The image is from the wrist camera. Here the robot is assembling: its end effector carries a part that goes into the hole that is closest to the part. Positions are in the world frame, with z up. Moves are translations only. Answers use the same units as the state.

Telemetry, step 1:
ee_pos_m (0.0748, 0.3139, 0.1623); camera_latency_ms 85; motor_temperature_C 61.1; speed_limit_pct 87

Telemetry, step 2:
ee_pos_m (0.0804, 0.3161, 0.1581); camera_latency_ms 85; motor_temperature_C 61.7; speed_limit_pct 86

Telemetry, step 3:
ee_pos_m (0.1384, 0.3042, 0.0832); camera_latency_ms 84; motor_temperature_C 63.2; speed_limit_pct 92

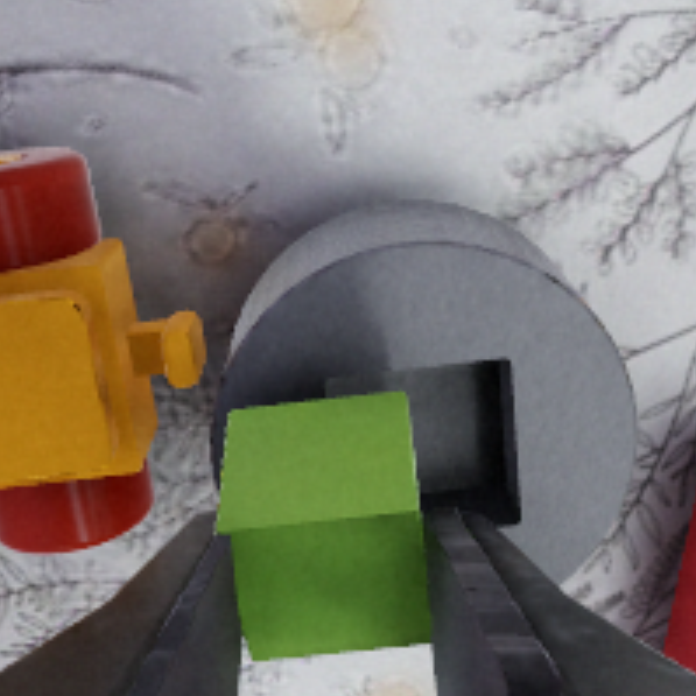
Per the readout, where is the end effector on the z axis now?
0.0832
